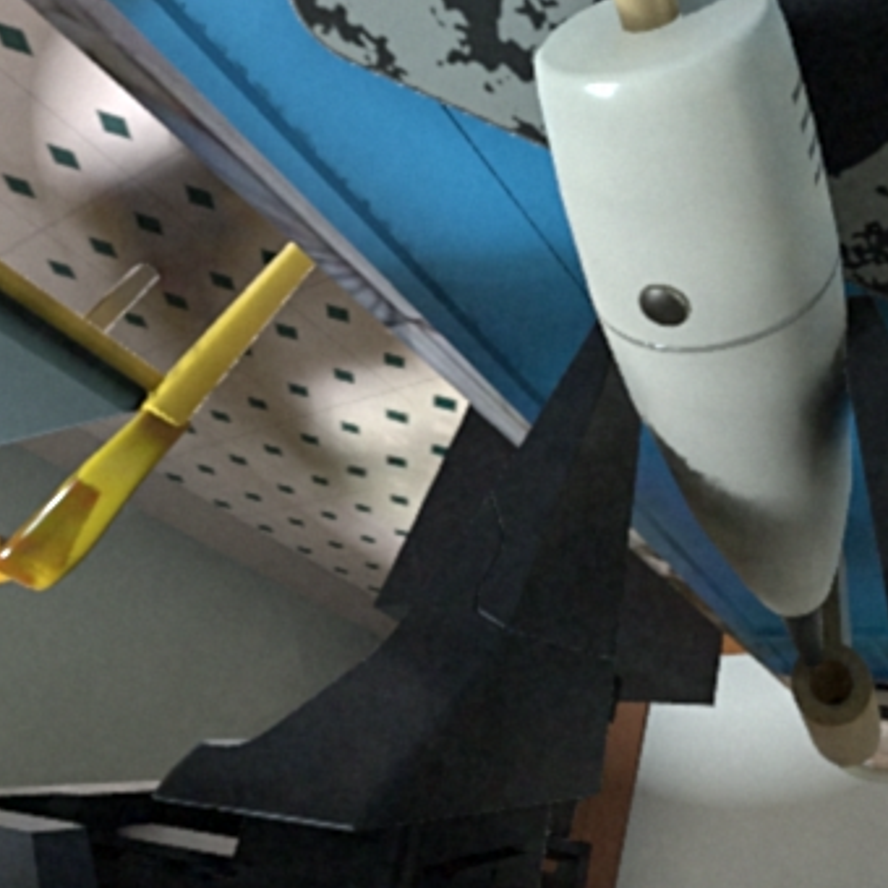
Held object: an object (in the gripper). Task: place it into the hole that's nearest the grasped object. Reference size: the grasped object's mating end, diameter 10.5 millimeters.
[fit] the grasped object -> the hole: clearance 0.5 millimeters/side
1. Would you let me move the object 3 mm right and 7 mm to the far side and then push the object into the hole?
No. That move goes the wrong way. Tilt the object's back end 2 degrees left and 2 degrees to the near side, pivoting on its leading end. Move the object 3 mm right and 7 mm to the near side. Then push it straight in.
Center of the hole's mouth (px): (830, 682)
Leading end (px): (811, 654)
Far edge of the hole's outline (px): (823, 659)
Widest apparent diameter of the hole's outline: 48 px
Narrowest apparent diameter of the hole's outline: 44 px
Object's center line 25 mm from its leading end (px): (800, 611)
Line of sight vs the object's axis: 23 degrees
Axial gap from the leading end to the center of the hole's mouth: 2 mm
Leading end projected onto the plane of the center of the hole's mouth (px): (812, 657)
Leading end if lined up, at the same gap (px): (829, 679)
